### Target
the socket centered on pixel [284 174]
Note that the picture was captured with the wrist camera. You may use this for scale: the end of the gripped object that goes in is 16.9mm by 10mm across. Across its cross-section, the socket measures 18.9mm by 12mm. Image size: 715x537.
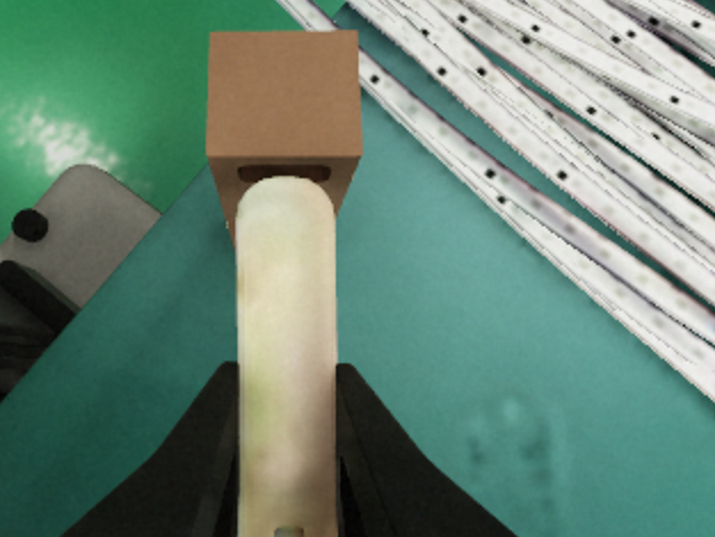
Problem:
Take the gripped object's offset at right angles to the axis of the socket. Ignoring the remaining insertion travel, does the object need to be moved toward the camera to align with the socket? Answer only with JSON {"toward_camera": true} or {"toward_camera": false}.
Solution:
{"toward_camera": false}
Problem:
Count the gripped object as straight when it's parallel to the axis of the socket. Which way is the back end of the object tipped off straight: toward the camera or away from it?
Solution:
The back end is tipped away from the camera.
